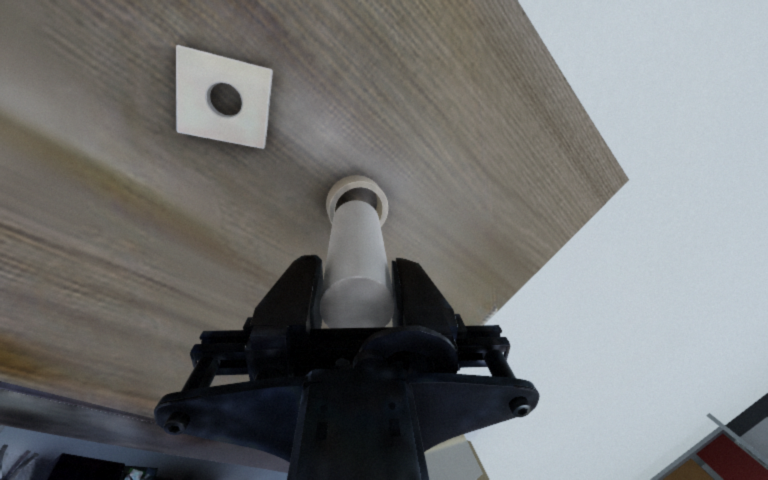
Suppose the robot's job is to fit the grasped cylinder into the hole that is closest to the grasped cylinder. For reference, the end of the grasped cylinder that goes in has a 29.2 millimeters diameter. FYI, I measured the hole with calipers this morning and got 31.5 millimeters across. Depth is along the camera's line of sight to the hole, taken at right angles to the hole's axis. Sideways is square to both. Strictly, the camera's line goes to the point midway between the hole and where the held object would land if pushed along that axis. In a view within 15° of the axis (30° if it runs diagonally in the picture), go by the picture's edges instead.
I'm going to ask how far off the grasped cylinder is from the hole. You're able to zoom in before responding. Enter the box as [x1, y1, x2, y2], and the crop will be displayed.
[330, 150, 500, 320]
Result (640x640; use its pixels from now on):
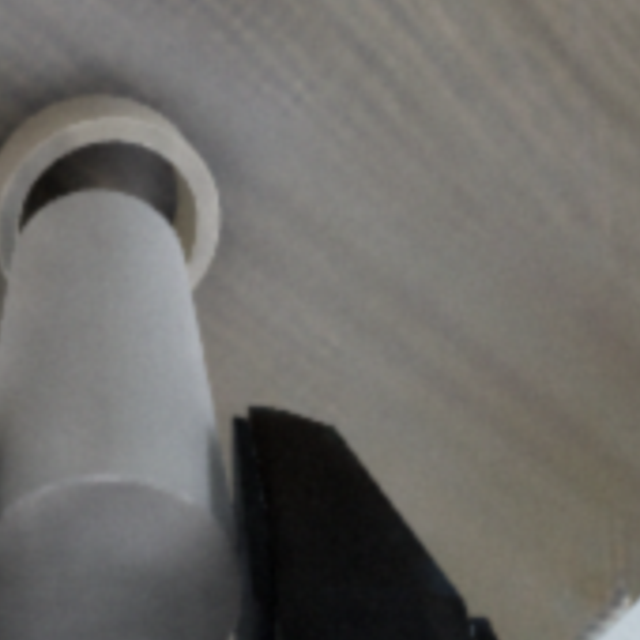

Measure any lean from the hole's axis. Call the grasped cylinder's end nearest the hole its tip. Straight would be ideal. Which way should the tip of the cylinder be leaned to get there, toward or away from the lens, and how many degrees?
Toward the lens, 5.3°

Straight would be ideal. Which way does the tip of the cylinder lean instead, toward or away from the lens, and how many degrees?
Away from the lens, 5.3°

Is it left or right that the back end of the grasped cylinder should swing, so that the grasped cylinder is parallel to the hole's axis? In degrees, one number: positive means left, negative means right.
-8.8

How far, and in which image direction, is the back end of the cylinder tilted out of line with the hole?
8.8° to the left
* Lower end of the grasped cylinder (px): (98, 271)
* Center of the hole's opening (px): (110, 230)
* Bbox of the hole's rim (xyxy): [18, 141, 199, 313]
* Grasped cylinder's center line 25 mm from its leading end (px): (98, 334)
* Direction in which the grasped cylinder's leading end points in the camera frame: [-0.08, -0.42, 0.90]
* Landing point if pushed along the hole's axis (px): (84, 242)
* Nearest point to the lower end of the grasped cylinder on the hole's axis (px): (125, 258)
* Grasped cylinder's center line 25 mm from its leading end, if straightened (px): (128, 336)
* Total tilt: 10.2°
